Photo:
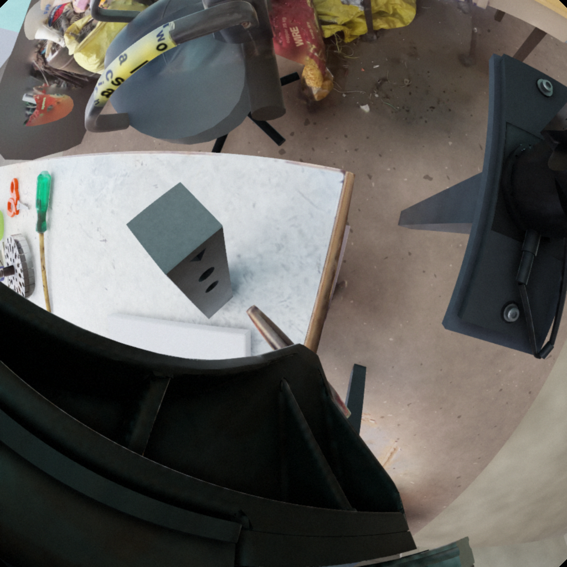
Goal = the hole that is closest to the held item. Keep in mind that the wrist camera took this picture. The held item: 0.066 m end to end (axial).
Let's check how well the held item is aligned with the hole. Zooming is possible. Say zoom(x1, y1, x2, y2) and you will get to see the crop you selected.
zoom(170, 210, 330, 370)
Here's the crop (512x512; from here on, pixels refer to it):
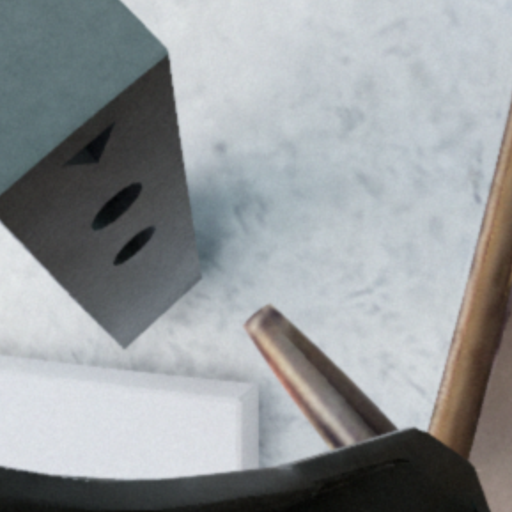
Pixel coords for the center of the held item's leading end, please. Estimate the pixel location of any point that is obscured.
(256, 315)
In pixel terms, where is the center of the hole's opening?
(117, 206)
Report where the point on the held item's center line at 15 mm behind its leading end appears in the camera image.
(326, 397)
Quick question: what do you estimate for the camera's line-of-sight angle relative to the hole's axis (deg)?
73
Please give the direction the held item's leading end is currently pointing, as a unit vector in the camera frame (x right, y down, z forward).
[-0.66, -0.73, 0.17]
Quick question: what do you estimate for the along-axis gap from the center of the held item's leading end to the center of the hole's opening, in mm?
25.9
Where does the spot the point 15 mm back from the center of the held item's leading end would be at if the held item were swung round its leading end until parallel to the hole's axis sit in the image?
(331, 393)
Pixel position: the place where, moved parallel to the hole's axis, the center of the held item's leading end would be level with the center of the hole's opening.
(134, 185)
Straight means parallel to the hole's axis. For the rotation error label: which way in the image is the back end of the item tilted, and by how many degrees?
Left, 3°
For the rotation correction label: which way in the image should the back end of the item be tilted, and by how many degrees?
Right, 3°
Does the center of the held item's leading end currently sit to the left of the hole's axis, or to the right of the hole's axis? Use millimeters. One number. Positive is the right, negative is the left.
4.0
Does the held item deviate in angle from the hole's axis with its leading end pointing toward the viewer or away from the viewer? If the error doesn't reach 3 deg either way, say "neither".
Away
